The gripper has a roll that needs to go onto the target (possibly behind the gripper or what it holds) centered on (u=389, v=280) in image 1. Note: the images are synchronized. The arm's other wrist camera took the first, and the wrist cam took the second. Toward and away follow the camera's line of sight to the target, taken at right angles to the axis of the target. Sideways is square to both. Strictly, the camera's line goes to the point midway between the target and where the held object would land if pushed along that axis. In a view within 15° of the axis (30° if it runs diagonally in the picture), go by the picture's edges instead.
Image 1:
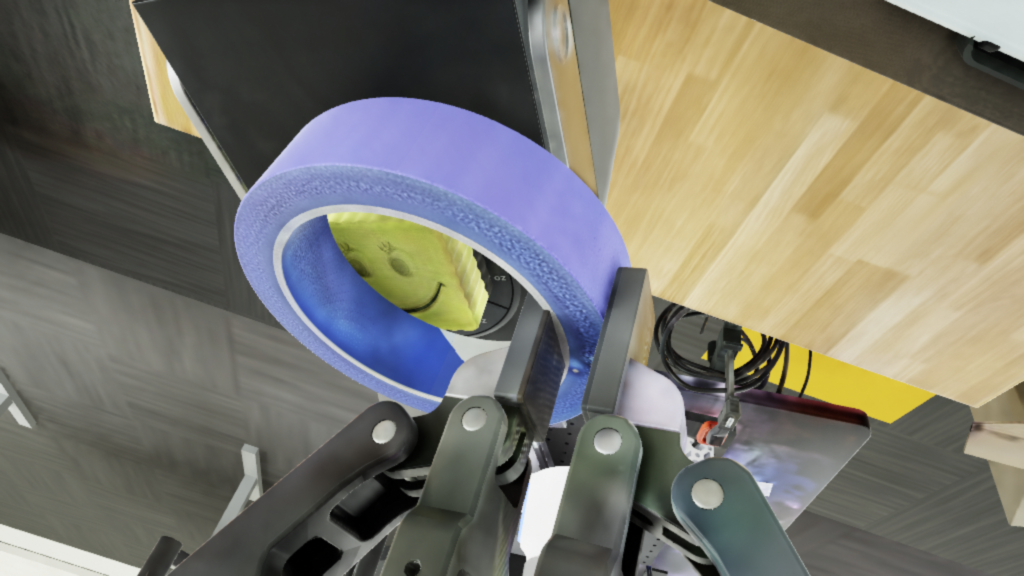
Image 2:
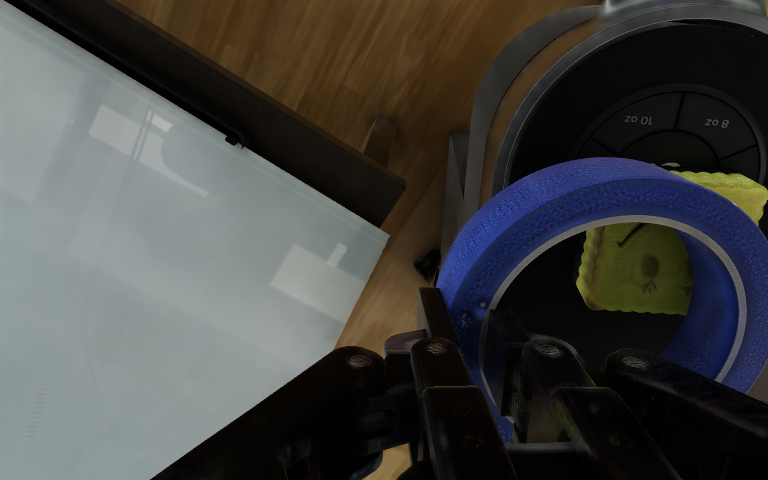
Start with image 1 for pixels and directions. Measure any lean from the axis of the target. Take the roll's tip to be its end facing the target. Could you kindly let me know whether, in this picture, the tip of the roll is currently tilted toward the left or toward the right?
The tip is tilted toward the right.
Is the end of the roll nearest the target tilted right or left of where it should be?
right
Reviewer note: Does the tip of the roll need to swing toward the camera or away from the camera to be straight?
The tip needs to swing 6° away from the camera.
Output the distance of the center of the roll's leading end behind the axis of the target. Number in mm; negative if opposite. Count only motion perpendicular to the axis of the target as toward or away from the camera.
-31.8
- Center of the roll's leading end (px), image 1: (451, 257)
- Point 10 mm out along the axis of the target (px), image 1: (378, 302)
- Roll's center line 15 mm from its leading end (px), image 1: (431, 297)
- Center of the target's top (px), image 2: (672, 252)
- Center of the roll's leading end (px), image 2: (580, 304)
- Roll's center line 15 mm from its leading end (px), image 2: (598, 326)
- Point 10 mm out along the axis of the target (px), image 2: (685, 265)
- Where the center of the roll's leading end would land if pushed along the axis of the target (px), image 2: (574, 291)
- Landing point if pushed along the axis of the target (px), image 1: (459, 237)
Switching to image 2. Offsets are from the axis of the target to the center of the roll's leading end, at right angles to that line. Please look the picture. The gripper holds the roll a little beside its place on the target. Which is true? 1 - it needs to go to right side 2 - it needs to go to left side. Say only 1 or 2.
1
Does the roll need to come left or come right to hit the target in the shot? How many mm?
Right, 34.2 mm
